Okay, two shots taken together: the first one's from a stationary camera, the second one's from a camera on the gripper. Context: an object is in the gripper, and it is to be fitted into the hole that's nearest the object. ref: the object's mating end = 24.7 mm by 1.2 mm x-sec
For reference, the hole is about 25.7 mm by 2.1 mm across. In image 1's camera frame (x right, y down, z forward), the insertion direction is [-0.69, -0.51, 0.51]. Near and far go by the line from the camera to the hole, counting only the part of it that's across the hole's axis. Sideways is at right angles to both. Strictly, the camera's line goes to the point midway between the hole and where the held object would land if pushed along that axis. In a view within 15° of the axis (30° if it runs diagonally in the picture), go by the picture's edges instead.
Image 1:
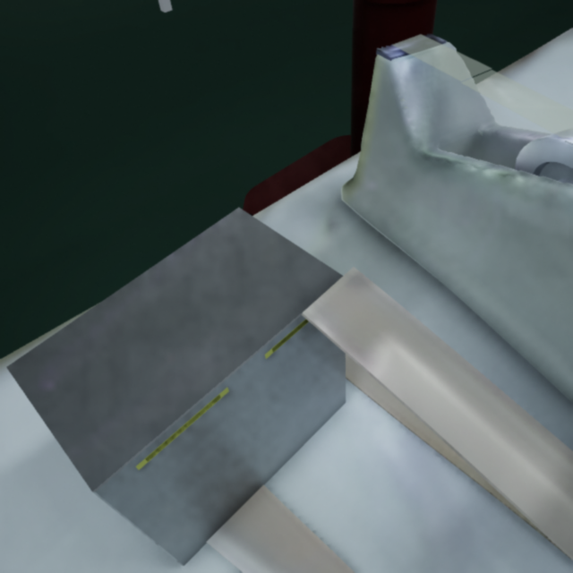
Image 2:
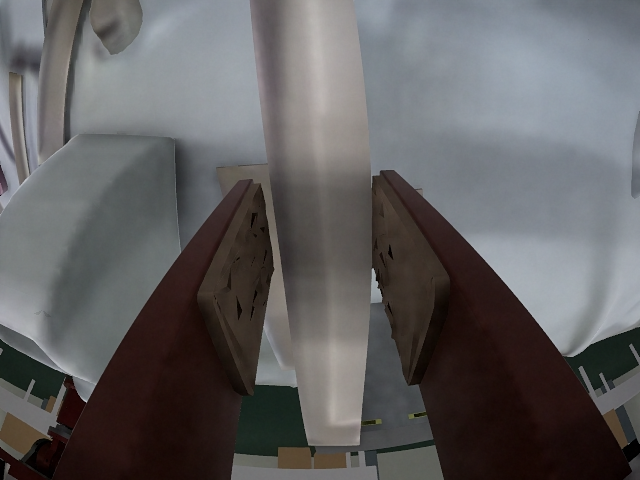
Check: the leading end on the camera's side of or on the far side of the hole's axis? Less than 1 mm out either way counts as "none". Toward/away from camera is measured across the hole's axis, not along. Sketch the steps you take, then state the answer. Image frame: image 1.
Image 1: leading end at (327, 288), hole at (302, 324)
Image 2: leading end at (333, 445), hole at (350, 424)
Let g be the gap along the axis, d the offset away from image 1's camera, and s the offset downward in image 1
s ≈ -13.5 mm
In image 1 it looks -0.6 mm out along the axis: 0.89 g + 0.45 d + 0.02 s = -0.6
In image 2 it looks -6.7 mm across the axis (right is positive): -0.64 d + 0.77 s = -6.7
Solving: g = 2.5 mm, d = -5.8 mm
Final answer: camera's side
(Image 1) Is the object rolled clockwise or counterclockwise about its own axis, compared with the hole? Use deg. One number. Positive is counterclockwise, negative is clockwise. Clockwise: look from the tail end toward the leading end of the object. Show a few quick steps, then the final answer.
Across its leading end, its midline runs from (299, 311) to (353, 267)
Matched to the hole, that would run from (298, 313) to (354, 265)
So it's rolled about 6° clockwise
Final answer: -6
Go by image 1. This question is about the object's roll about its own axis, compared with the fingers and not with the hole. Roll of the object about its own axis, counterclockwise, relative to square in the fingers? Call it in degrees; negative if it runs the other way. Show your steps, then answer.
Across its leading end, its midline runs from (299, 311) to (353, 267)
Square in the fingers, that would run from (298, 313) to (354, 265)
So it's rolled about 6° clockwise
Final answer: -6
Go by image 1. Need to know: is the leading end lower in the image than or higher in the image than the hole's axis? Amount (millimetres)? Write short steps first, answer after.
Leading end at (327, 288), hole at (302, 324)
Gap along the axis ≈ 2.5 mm
Pushed straight in, it lands at (321, 284)
Its miss has a component of 43.8 px up in the image
Scale that way ≈ 3.25 px/mm
Offset = 43.8 / 3.25 = 13.5 mm
Final answer: 13.5 mm higher
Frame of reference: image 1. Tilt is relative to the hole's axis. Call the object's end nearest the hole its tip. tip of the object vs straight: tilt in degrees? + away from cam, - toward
-11°
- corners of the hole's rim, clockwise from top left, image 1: (272, 348), (329, 298), (330, 302), (272, 352)
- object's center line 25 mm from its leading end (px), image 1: (392, 343)
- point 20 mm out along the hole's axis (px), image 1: (350, 362)
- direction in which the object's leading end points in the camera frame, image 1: [-0.71, -0.62, 0.34]
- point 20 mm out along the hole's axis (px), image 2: (352, 412)
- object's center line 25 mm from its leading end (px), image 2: (331, 422)
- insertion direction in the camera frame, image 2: [0.05, 0.79, 0.61]
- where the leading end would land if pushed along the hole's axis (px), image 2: (333, 446)
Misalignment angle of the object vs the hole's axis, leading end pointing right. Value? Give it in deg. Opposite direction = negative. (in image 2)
1
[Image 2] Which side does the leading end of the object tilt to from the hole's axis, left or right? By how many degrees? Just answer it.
1° right
